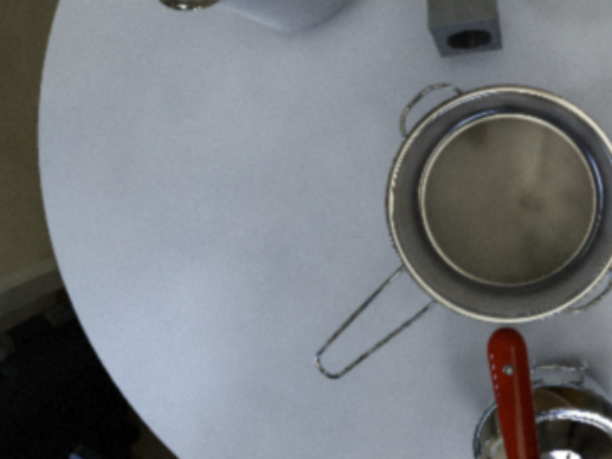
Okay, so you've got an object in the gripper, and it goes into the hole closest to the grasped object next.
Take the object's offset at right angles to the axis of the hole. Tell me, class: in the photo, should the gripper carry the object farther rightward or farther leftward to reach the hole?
It should carry it farther leftward.

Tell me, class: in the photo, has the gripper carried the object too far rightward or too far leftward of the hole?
It has carried it too far rightward.

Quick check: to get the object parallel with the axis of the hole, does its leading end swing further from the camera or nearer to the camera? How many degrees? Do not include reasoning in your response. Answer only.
4° further

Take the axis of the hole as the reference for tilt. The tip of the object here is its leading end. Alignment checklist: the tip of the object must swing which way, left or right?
right

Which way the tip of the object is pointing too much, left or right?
It points too much to the left.
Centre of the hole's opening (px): (469, 39)
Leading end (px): (503, 327)
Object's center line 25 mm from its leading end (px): (512, 382)
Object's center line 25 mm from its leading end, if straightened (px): (508, 384)
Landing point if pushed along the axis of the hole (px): (478, 36)
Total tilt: 6°
